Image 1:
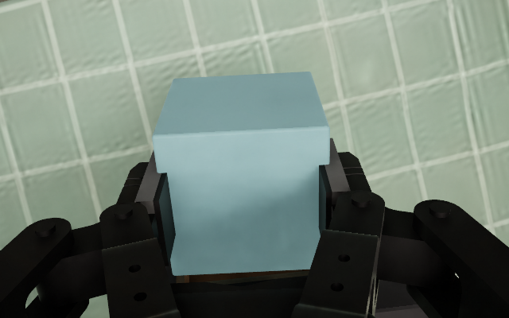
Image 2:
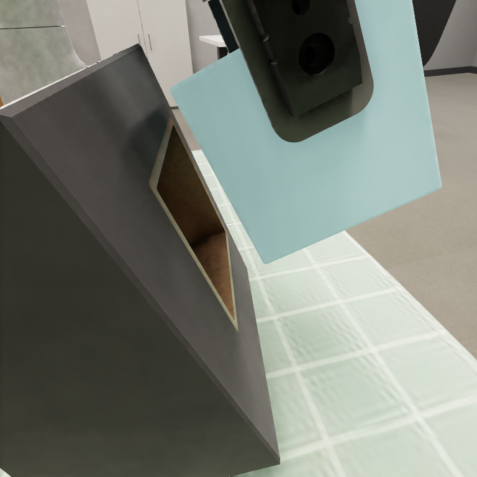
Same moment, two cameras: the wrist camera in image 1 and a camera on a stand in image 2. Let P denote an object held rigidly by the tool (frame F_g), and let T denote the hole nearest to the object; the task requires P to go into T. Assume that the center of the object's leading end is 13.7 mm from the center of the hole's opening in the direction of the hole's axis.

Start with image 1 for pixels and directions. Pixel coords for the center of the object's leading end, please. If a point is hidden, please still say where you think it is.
(249, 228)
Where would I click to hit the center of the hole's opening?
(249, 239)
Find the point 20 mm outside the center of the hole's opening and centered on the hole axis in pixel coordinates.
(246, 194)
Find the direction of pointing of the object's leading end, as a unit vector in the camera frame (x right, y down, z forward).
[0.05, 0.89, 0.46]
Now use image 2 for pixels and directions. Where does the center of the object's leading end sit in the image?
(221, 162)
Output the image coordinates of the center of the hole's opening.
(202, 217)
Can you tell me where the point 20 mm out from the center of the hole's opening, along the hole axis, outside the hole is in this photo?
(256, 197)
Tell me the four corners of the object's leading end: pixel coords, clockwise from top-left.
(167, 88), (187, 78), (248, 199), (264, 266)
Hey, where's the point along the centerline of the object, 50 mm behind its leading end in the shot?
(374, 85)
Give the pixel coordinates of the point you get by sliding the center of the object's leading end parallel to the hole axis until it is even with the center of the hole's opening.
(182, 178)
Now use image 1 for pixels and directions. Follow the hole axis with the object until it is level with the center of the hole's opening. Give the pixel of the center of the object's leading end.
(251, 260)
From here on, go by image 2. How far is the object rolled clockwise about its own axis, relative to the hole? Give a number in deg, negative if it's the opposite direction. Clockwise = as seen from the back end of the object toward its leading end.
+6.8
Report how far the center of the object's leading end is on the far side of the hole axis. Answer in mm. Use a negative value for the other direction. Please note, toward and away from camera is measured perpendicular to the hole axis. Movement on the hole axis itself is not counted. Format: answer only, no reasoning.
-6
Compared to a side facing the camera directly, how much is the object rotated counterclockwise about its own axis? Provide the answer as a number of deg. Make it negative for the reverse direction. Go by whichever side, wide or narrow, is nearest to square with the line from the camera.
+14.3
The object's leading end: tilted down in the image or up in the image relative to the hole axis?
Down
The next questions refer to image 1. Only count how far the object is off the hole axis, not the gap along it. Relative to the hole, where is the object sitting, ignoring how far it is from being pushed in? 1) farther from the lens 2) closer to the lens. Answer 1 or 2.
2
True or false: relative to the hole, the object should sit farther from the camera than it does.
True
